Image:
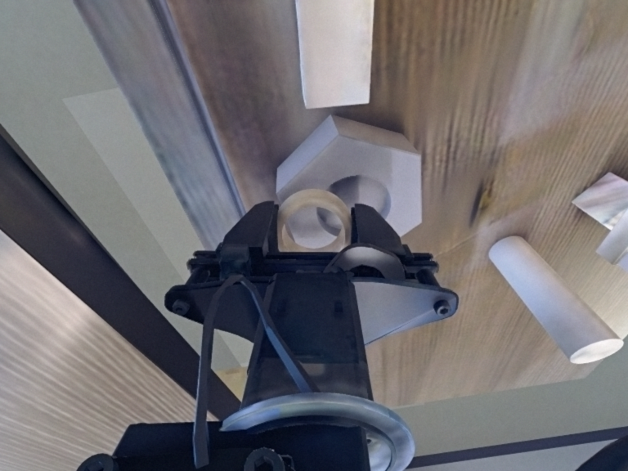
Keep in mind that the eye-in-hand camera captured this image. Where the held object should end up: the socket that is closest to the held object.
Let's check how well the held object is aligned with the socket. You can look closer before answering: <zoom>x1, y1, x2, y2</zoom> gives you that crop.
<zoom>150, 90, 450, 390</zoom>
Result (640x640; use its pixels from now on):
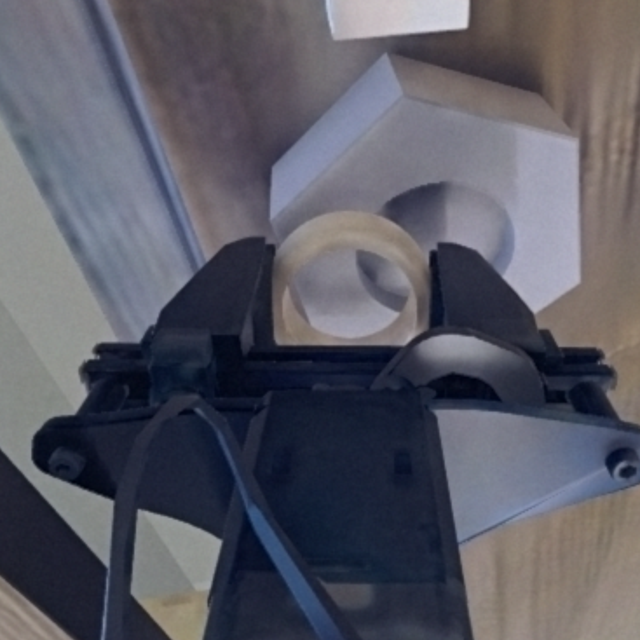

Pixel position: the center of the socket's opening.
[435, 254]

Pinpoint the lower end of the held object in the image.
[349, 284]

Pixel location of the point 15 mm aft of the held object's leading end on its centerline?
[349, 310]

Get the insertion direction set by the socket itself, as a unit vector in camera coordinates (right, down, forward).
[-0.08, -0.63, 0.77]

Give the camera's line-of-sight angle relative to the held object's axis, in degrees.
25.3 degrees

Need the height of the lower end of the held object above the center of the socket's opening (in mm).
8.4 mm

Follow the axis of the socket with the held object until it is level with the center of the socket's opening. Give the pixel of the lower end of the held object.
[347, 265]

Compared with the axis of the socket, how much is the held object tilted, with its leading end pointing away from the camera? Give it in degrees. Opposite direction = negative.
12.1

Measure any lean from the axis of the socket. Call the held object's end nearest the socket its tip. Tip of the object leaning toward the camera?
No

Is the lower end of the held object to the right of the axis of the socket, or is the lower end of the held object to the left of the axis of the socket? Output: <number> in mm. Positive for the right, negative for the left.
-24.2

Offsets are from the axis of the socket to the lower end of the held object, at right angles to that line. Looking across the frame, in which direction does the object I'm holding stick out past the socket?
To the left.
